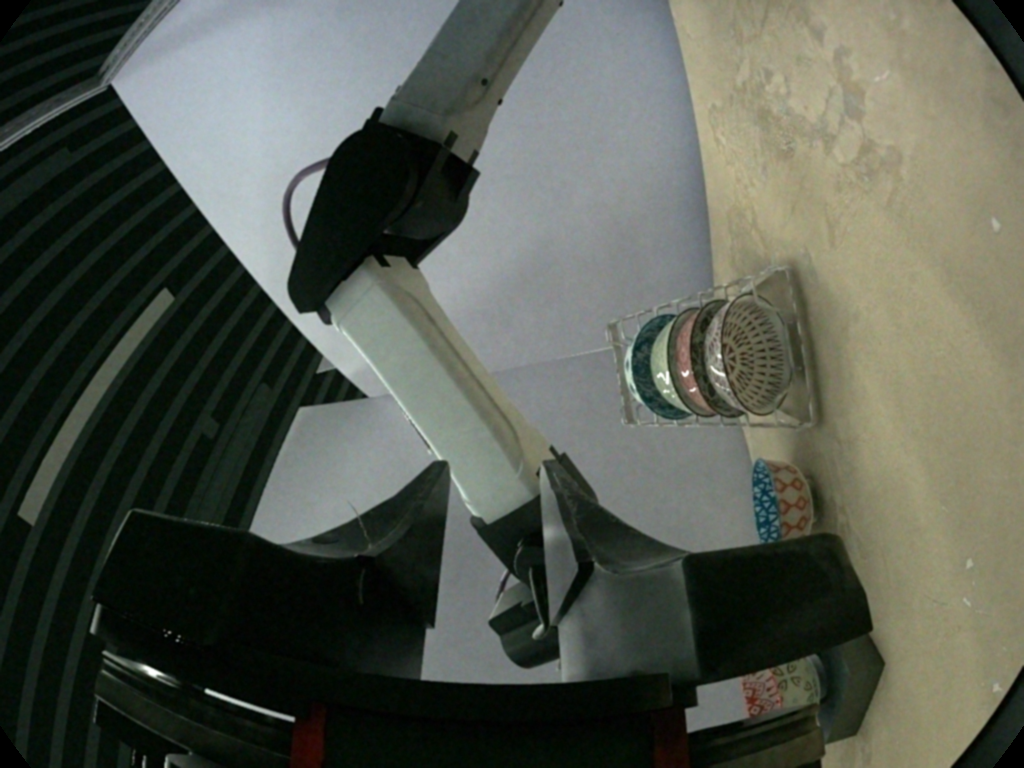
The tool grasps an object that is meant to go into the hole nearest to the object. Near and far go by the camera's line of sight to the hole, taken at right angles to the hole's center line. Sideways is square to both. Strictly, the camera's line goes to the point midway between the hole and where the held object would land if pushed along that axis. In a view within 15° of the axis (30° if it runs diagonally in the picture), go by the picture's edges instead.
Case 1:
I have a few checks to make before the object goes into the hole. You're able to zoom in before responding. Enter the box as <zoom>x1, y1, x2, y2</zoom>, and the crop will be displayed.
<zoom>710, 610, 850, 750</zoom>
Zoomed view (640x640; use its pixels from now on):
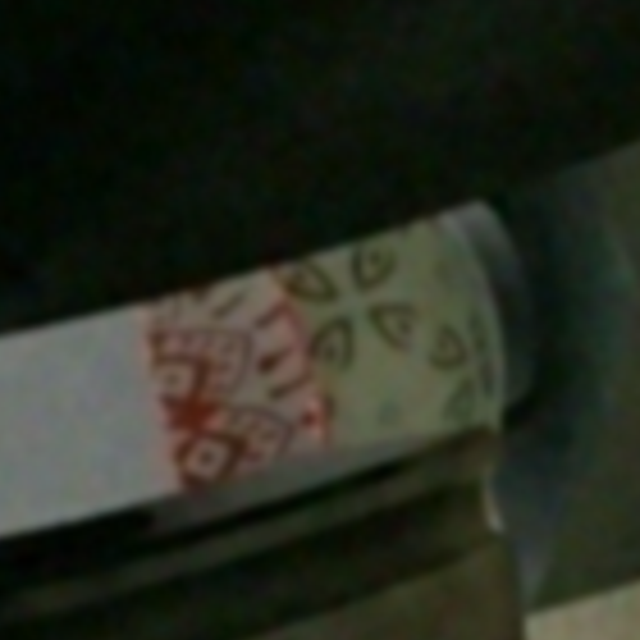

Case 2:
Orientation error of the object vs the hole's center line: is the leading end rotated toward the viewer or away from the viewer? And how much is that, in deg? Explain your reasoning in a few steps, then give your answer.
If it were straight, the object would be seen about 73° from end-on
It's seen about 68° from end-on
Its back end leans 73 - 68 = 5° toward the viewer, so its leading end points away from the viewer
So: 5° away

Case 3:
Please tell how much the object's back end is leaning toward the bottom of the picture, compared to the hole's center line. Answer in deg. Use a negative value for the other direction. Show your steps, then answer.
Leading end at [485, 296]
50 mm back along its center line: [265, 389]
If it were straight, that would be at [254, 351]
The difference has a component of 40.1 px toward the bottom of the picture
At about 4.67 px/mm, that's 40.1 / 4.67 = 8.6 mm
Its back end leans asin(8.6 / 50) = 10° that way, so its leading end points toward the top of the picture
So: 10
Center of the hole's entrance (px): [499, 297]
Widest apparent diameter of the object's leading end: 218 px
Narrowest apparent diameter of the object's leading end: 89 px
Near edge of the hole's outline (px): [544, 284]
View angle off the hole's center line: 72°
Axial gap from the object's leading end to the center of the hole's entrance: 4.7 mm
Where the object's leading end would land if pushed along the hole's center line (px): [506, 291]
